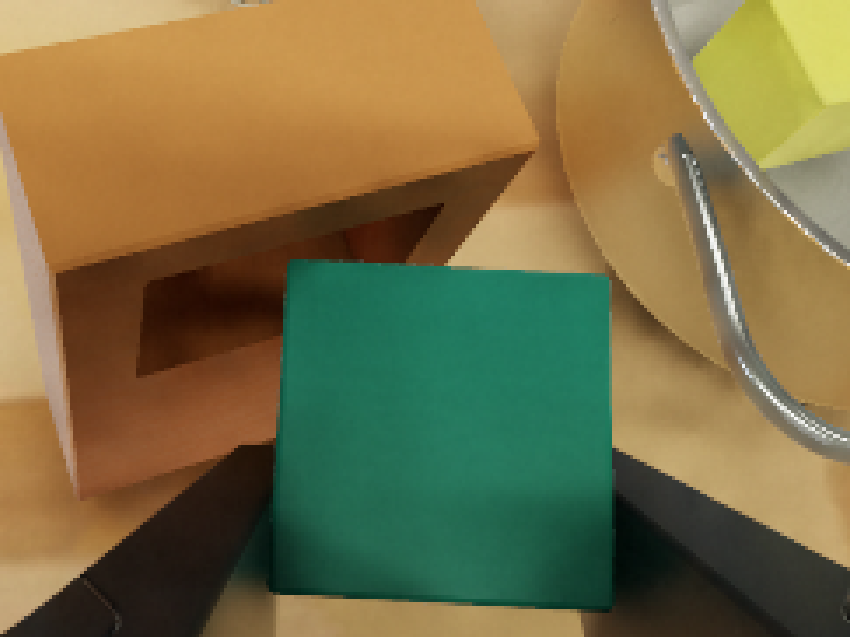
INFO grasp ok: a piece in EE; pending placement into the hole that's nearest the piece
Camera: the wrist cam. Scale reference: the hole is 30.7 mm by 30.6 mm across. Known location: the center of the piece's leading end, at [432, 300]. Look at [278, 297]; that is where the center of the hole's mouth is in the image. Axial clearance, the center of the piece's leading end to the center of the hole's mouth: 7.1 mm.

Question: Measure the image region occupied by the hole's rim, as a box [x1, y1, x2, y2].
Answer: [135, 201, 446, 378]
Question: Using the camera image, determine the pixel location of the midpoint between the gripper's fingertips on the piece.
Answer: [401, 491]
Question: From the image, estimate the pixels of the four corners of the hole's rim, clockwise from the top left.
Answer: [145, 282], [446, 201], [373, 308], [135, 378]
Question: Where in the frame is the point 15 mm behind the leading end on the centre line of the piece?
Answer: [428, 446]
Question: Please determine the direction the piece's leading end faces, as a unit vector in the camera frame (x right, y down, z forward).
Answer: [0.05, -0.97, 0.24]
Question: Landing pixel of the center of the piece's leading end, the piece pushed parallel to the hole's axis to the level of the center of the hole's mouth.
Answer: [407, 240]
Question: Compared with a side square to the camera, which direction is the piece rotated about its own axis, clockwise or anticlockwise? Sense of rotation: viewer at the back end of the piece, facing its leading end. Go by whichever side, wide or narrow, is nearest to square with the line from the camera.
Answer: clockwise
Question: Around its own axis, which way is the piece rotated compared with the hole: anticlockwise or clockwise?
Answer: anticlockwise
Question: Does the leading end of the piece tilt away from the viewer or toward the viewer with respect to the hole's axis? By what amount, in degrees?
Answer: 1.0° toward
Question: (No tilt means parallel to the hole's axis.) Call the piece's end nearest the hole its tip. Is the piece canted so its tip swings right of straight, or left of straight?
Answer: Right
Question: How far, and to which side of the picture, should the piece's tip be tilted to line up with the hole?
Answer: 23.4° to the left
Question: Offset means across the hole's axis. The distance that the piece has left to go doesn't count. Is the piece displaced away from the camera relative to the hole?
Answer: No
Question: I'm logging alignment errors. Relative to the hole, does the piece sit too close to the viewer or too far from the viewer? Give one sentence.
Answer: It sits too close to the viewer.
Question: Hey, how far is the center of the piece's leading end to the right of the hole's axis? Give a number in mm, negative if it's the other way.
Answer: 15
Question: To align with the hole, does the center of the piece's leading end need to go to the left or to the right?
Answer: left
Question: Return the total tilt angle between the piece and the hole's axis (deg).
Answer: 23.4
